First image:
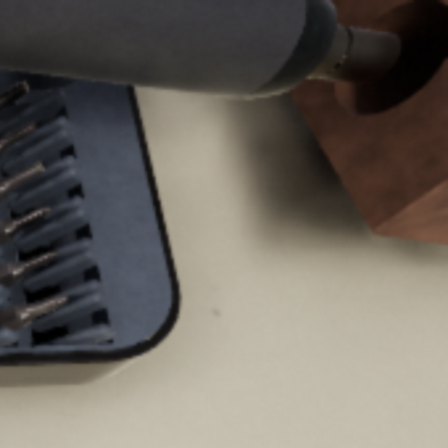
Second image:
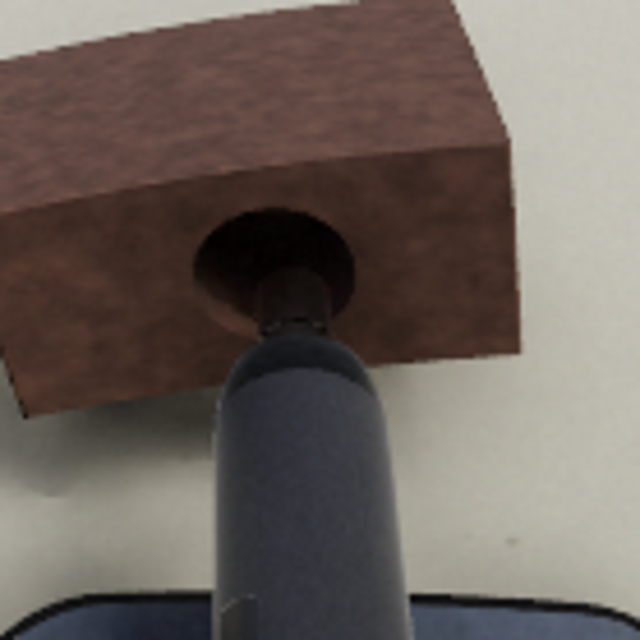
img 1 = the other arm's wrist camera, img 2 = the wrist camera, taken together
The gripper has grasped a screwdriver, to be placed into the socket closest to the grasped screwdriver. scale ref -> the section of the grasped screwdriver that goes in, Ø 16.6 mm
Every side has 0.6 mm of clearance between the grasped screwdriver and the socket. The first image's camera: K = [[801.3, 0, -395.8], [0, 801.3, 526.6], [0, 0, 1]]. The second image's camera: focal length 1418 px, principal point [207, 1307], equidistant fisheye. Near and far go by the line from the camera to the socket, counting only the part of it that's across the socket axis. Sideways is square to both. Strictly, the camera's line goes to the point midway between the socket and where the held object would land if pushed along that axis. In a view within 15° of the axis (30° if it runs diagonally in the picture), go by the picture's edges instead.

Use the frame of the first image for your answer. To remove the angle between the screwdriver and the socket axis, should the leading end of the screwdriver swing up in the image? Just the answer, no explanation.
No

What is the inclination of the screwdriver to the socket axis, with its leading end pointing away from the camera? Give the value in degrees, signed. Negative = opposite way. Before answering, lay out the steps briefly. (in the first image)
Leading end at [377, 59]
50 mm back along its center line: [123, 23]
If it were straight, that would be at [136, 12]
The difference has a component of 8.4 px away from the camera
At about 4.27 px/mm, that's 8.4 / 4.27 = 2.0 mm
Its tail end leans asin(2.0 / 50) = 2° that way, so its leading end points towards the camera
Answer: -2

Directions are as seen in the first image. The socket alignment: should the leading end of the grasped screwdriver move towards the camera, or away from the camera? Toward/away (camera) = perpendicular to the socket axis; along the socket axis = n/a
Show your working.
The first image: leading end at [377, 59], socket at [391, 58]
The second image: leading end at [292, 292], socket at [274, 276]
Let g be the gap along the axis, d the offset away from the first image's camera, and s the offset downward in the first image
s ≈ 0.5 mm
In the first image it looks 1.7 mm out along the axis: 0.64 g + 0.77 d = 1.7
In the second image it looks 1.8 mm across the axis (right is positive): -0.84 d + 0.54 s = 1.8
Solving: g = 4.8 mm, d = -1.8 mm
Answer: Away
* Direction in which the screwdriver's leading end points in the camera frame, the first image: [0.98, 0.02, 0.17]
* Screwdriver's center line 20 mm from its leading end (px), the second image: [299, 404]
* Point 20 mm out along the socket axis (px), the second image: [281, 374]
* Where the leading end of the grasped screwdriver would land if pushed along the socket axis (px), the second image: [290, 271]
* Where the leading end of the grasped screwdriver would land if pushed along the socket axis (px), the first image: [399, 63]
